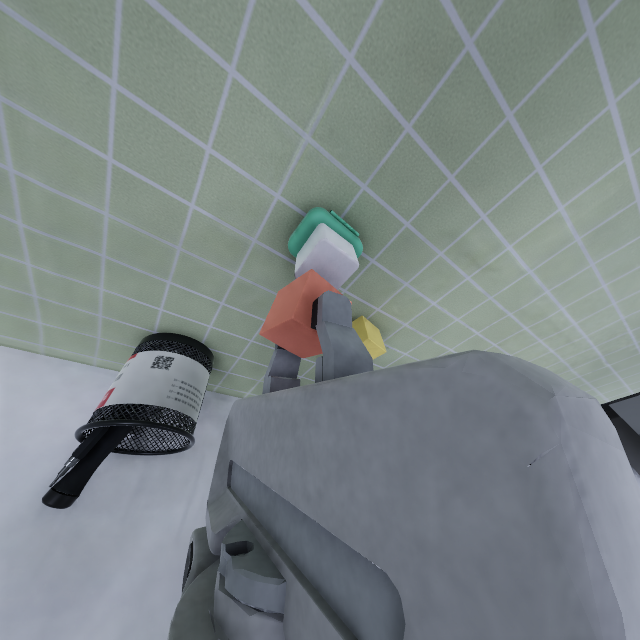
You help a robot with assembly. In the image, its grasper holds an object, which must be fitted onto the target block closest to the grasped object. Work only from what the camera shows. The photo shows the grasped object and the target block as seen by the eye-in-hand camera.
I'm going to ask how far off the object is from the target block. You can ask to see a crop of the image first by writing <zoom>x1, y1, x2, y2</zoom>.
<zoom>220, 200, 380, 360</zoom>
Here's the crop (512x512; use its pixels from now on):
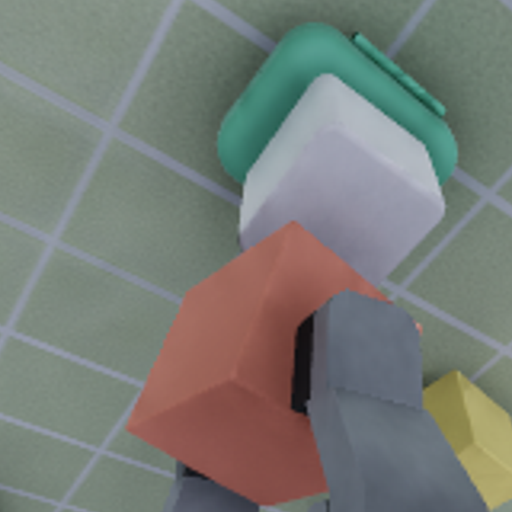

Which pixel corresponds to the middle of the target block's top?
[343, 227]

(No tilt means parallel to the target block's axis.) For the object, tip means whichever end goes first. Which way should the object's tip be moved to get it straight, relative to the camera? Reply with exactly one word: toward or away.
away

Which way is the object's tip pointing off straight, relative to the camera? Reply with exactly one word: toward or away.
toward

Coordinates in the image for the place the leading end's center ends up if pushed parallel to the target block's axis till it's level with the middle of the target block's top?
[300, 276]

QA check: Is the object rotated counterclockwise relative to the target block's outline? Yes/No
No

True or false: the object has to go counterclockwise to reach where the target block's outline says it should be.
True.

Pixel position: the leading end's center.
[302, 307]

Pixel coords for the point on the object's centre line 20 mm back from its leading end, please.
[277, 390]

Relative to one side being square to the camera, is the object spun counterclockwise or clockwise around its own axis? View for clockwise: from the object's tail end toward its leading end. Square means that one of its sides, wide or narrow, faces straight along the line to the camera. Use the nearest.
clockwise

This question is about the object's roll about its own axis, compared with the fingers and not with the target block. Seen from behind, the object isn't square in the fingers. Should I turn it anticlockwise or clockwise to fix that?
anticlockwise

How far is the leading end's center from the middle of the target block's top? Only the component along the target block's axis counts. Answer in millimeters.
10.8 mm

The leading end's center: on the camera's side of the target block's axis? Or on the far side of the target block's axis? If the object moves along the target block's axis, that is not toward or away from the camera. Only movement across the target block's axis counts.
far side

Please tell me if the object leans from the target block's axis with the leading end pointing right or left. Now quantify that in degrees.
18° right

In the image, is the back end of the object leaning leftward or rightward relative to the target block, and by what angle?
Leftward, 18°

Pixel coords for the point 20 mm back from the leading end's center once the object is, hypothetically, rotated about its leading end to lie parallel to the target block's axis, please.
[308, 377]
